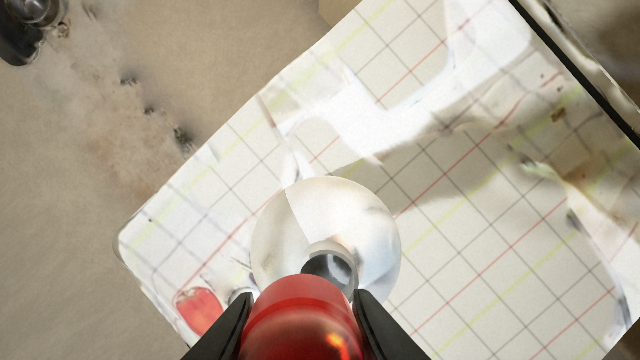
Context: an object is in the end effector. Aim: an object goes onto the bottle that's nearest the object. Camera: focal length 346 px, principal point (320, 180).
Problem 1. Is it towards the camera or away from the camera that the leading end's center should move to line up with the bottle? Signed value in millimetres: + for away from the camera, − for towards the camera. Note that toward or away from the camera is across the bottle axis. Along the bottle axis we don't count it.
-4.0

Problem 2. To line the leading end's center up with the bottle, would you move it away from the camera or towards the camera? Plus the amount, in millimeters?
towards, 4.0 mm

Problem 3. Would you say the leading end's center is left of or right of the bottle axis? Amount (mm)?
left, 6.5 mm

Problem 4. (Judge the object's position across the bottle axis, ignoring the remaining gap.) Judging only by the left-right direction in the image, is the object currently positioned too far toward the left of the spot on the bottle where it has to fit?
Yes

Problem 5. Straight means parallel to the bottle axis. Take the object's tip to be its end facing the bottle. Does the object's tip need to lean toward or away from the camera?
It needs to lean toward the camera.

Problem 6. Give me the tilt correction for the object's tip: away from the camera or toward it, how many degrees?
Toward the camera, 3°
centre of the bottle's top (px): (326, 281)
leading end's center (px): (301, 323)
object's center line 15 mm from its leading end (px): (301, 349)
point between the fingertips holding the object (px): (301, 311)
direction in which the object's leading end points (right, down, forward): [-0.05, 0.02, 1.00]
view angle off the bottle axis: 18°
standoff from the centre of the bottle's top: 24.8 mm
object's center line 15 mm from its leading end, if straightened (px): (297, 352)
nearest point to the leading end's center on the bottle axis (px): (326, 311)
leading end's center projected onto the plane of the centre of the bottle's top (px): (306, 291)
